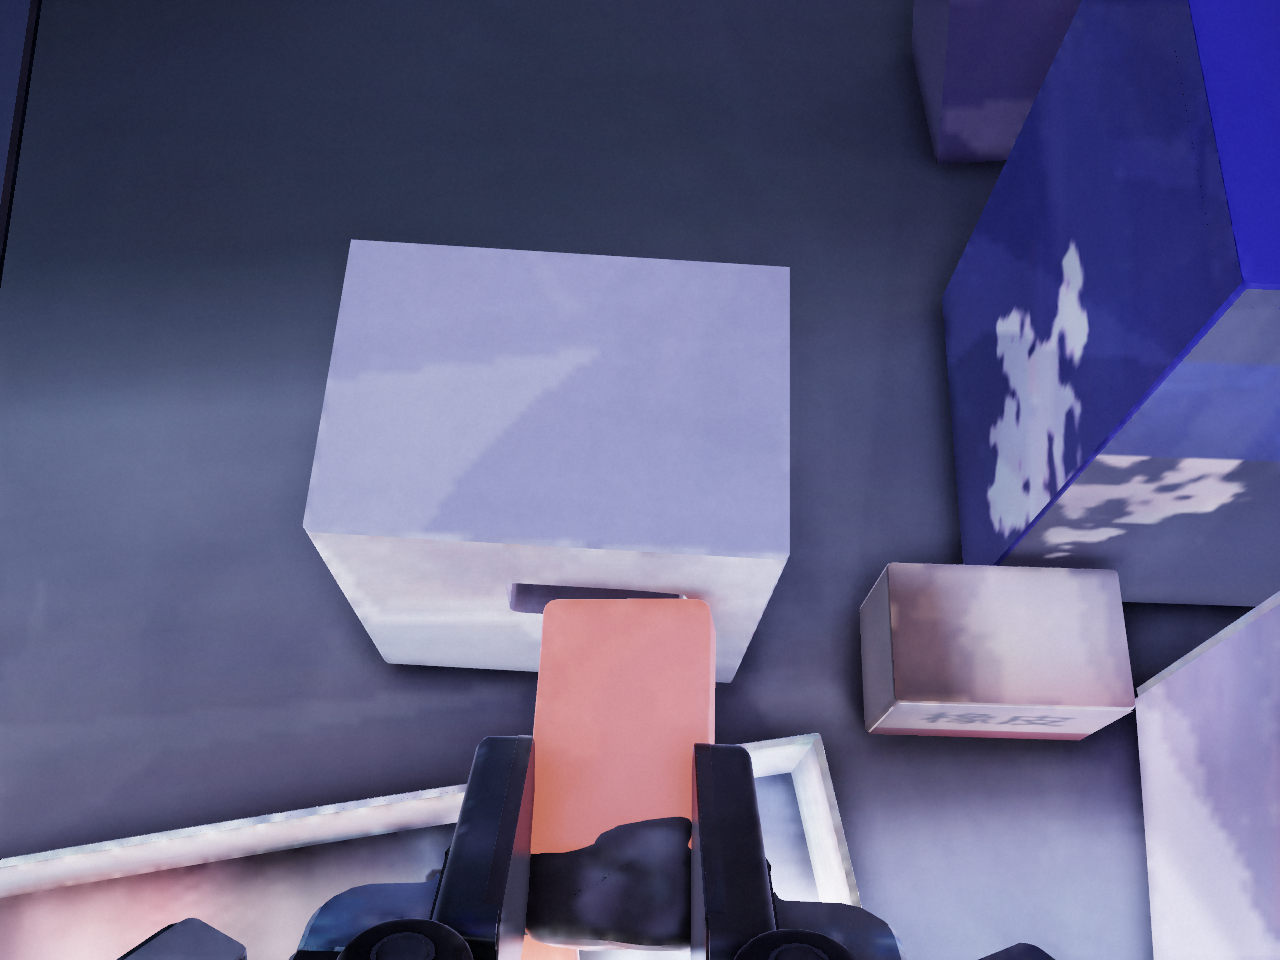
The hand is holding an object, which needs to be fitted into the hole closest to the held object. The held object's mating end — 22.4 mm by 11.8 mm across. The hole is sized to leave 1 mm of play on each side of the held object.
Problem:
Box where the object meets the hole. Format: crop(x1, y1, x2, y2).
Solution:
crop(410, 360, 1010, 960)
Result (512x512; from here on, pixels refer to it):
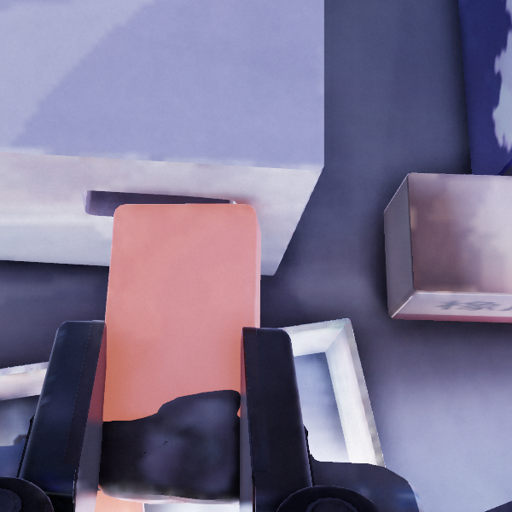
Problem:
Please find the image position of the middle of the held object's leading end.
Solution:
(188, 212)
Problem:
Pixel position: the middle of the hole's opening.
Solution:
(159, 207)
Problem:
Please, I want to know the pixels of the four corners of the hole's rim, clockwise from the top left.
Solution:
(80, 189), (237, 199), (231, 224), (85, 215)
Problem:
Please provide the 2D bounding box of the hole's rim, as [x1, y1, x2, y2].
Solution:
[80, 189, 237, 224]
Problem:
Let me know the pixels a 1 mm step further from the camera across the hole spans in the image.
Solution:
1.9
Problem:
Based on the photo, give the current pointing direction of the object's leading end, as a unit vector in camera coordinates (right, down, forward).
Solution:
[0.04, -0.89, 0.45]
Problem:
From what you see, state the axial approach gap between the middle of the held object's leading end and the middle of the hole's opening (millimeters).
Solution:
1.0
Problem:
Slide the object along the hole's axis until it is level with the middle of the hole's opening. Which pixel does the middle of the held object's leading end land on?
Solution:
(189, 206)
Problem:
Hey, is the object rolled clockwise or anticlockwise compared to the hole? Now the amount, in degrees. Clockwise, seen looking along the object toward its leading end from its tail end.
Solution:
10° anticlockwise
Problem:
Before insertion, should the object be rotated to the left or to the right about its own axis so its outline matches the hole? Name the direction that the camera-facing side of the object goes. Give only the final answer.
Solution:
Right
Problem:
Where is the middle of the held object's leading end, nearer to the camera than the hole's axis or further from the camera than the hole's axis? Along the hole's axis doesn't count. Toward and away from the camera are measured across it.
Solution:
Nearer
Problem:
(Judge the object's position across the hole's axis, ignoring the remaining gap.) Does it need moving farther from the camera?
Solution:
Yes.
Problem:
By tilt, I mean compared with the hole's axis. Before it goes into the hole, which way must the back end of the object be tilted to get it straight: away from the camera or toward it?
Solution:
The back end must be tilted 4° away from the camera.
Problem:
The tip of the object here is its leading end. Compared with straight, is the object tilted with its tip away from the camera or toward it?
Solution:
It's tilted with its tip away from the camera.
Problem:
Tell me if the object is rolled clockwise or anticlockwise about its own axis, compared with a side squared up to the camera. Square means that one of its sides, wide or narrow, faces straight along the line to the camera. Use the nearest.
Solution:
Anticlockwise
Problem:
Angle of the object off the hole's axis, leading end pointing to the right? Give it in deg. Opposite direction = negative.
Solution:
0
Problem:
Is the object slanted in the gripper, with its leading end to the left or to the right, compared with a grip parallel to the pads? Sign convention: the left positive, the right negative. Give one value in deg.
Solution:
-1
